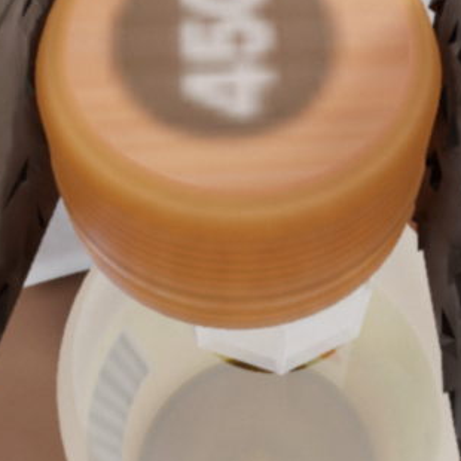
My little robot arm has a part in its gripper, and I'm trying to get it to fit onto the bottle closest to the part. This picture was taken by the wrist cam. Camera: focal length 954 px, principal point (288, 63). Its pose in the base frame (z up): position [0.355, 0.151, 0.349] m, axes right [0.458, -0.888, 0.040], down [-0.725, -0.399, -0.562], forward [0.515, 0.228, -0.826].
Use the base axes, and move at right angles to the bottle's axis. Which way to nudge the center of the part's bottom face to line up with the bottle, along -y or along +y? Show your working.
Move right ≈ 3.7 mm, along [0.44, -0.90, 0.00]
Move farther from the camera ≈ 4.2 mm, along [0.90, 0.44, 0.00]
y: 3.7 × -0.9 + 4.2 × 0.44 = -1.5 mm
=> -y

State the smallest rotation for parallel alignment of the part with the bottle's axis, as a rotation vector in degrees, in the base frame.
[1, -1, 0]

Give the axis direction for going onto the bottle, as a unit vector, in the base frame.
[0.00, 0.00, -1.00]

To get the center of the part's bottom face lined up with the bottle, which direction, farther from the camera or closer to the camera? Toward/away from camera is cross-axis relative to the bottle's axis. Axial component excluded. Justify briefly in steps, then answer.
Lower end at (241, 160), bottle at (276, 213)
Gap along the axis ≈ 19.9 mm
Pushed straight on, it lands at (241, 248)
Its miss has a component of 35.9 px closer to the camera
Scale that way ≈ 8.44 px/mm
Offset = 35.9 / 8.44 = 4.3 mm
=> Farther

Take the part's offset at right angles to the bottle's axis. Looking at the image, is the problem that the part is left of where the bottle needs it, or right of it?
It's left of it.

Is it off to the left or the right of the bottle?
left

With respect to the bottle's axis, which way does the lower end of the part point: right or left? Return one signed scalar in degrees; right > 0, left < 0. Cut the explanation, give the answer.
0

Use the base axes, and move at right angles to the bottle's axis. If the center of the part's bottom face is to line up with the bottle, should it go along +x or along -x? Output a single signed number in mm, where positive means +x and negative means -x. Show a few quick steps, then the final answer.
Move right ≈ 3.7 mm, along [0.44, -0.90, 0.00]
Move farther from the camera ≈ 4.2 mm, along [0.90, 0.44, 0.00]
x: 3.7 × 0.44 + 4.2 × 0.9 = 5.4 mm
=> 5.4

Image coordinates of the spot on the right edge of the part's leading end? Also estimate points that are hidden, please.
(415, 166)

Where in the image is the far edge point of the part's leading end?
(248, 21)

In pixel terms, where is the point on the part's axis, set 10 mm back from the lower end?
(240, 101)

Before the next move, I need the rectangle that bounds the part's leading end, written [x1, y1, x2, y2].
[65, 21, 415, 331]

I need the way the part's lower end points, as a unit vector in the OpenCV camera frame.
[-0.04, 0.57, 0.82]

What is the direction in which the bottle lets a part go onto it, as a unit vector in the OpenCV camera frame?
[-0.04, 0.56, 0.83]

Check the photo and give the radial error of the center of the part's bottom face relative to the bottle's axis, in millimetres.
5.7
